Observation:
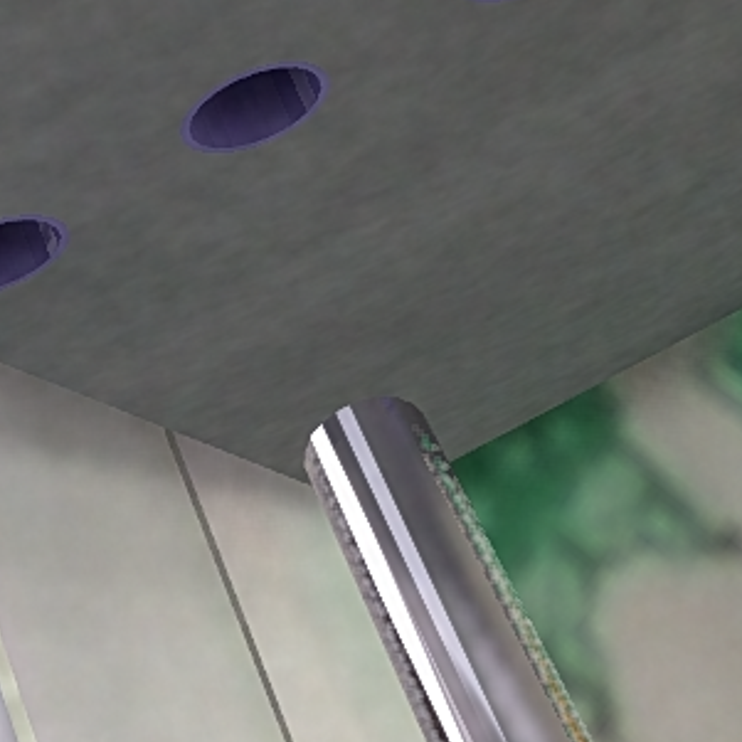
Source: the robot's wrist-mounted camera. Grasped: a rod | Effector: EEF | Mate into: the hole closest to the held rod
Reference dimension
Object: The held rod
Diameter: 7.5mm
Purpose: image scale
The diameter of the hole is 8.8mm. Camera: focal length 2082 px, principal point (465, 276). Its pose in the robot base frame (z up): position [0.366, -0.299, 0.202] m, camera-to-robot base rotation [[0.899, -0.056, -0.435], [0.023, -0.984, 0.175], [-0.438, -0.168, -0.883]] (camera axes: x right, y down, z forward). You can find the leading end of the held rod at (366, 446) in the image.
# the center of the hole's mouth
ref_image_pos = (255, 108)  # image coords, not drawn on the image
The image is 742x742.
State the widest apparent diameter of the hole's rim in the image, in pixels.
141 px
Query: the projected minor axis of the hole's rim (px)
65 px
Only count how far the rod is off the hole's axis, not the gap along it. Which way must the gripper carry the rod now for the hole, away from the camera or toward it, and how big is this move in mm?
Away from the camera, 3.4 mm.
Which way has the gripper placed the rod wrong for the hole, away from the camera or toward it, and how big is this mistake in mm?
Toward the camera, 3.4 mm.
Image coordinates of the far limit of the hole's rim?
(267, 137)
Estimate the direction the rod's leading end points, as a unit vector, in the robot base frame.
[-0.59, 0.72, -0.37]
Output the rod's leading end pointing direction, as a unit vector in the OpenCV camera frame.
[-0.35, -0.61, 0.71]
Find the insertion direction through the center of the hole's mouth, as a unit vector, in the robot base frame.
[-0.46, 0.89, 0.00]
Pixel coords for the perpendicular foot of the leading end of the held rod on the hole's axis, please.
(403, 449)
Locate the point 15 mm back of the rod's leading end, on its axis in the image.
(458, 637)
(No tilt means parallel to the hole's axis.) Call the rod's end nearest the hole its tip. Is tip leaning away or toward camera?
away
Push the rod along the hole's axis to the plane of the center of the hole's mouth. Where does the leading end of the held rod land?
(217, 97)
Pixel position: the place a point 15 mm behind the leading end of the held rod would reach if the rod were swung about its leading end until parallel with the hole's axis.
(468, 685)
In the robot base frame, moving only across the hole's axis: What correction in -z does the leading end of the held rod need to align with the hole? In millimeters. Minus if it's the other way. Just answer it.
3.8
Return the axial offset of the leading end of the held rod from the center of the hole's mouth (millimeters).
24.6 mm
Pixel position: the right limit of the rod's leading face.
(426, 418)
